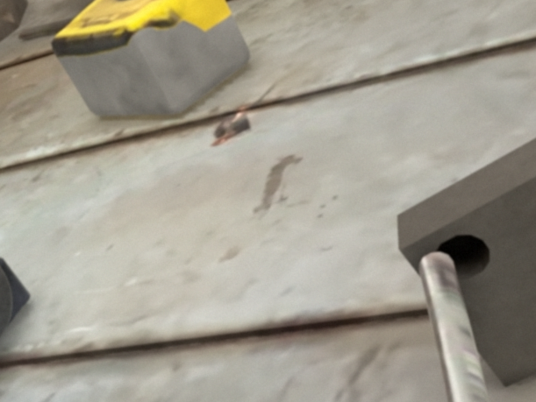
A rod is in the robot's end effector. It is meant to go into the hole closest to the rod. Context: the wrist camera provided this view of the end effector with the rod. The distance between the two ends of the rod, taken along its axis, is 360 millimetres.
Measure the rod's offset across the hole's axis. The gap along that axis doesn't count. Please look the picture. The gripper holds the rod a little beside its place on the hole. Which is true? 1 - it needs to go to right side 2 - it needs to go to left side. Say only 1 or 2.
1

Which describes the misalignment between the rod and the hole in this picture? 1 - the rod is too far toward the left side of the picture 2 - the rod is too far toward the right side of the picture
1

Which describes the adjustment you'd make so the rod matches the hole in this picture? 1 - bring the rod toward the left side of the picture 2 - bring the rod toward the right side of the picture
2

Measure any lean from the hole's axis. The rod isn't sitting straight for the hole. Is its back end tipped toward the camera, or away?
Away

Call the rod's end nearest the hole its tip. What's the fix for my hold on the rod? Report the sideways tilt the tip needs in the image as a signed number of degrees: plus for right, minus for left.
2°

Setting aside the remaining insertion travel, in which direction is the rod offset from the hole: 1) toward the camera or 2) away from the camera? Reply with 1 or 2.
1

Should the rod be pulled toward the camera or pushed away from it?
pushed

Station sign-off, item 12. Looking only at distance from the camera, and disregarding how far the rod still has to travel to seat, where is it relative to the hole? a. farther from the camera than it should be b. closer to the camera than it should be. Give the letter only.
b
